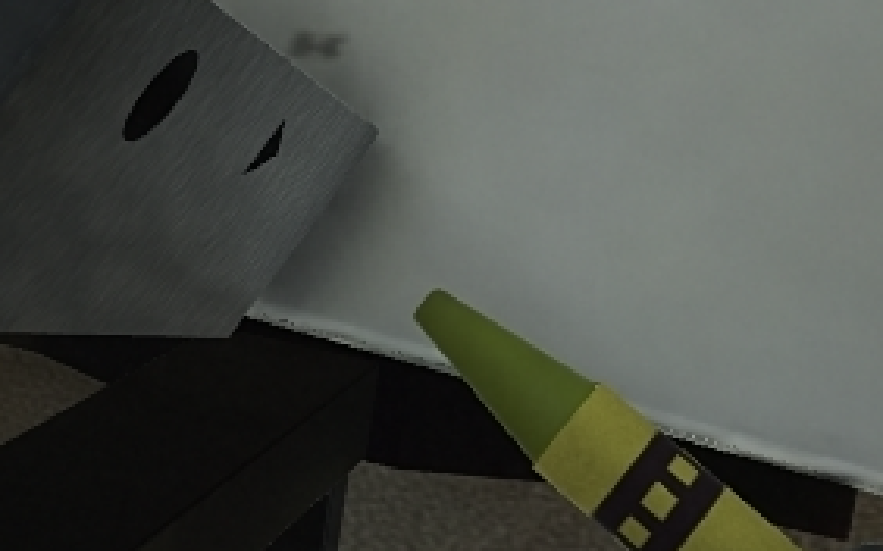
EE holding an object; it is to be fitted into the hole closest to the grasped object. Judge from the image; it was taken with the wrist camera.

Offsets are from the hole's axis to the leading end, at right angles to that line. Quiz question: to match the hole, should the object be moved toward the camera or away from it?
Toward it

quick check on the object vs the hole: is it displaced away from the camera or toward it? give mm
away from the camera, 9.3 mm

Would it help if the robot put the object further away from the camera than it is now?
No

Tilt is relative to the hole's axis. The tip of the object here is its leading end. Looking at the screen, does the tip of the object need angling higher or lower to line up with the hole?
Lower

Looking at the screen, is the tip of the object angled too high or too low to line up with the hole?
Too high
